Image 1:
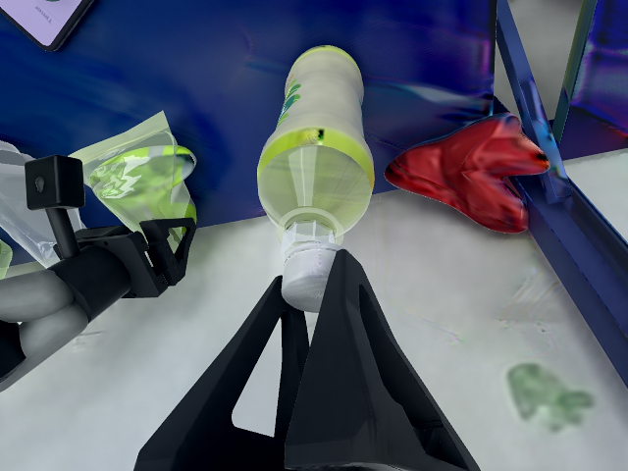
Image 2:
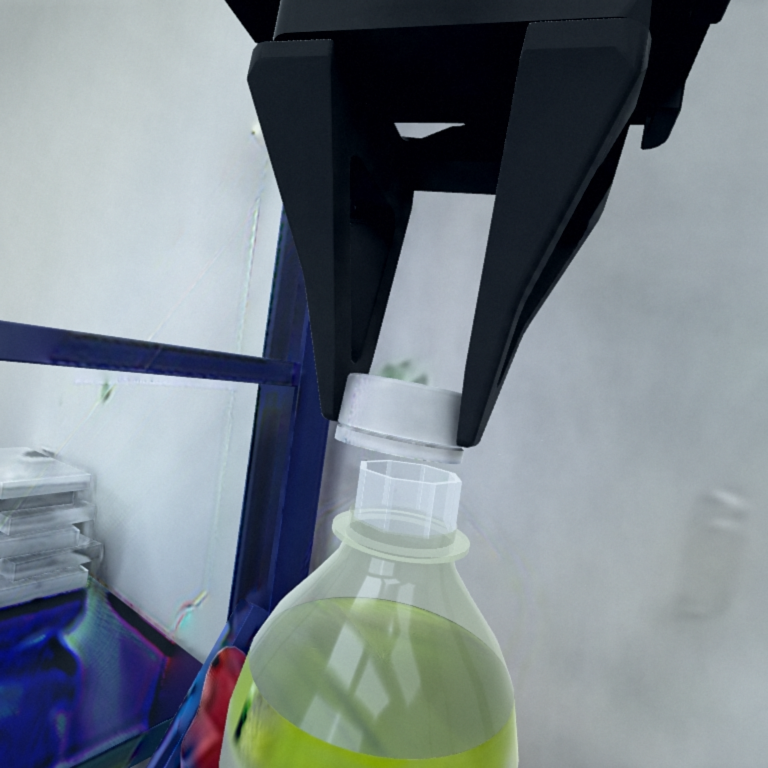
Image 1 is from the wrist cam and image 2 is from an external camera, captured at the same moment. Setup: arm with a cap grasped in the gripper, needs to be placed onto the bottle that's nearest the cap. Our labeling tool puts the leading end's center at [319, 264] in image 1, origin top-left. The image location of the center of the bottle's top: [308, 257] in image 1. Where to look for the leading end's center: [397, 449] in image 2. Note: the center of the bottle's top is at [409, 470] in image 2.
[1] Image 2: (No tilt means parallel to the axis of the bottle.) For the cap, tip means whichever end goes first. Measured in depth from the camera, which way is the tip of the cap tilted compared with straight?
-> Toward the camera

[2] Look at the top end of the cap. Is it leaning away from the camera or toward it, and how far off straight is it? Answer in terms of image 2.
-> Away from the camera, 3 degrees

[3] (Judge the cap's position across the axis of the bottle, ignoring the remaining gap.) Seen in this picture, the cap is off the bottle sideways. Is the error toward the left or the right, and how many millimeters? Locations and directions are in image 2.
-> Toward the left, 3.3 mm

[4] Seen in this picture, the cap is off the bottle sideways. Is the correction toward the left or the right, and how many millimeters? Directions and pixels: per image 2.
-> Toward the right, 3.3 mm

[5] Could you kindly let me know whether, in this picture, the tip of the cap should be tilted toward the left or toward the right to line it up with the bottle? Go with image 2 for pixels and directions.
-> The tip should be tilted toward the right.

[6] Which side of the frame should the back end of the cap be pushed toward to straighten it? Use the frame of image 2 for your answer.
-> Left

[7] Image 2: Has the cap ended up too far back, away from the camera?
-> Yes

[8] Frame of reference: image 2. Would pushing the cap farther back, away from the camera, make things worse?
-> Yes
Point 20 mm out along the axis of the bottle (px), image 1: [305, 294]
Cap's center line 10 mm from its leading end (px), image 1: [319, 283]
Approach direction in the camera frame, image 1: [0.04, -0.69, 0.72]
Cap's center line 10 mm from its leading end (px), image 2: [405, 408]
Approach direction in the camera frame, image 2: [-0.13, 0.99, 0.02]
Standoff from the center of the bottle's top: 4.0 mm
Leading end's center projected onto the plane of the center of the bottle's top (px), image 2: [395, 465]
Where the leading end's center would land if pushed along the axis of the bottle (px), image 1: [320, 257]

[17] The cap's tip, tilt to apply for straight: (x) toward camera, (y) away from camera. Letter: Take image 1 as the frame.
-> y

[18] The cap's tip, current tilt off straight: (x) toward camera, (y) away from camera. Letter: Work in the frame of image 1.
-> x
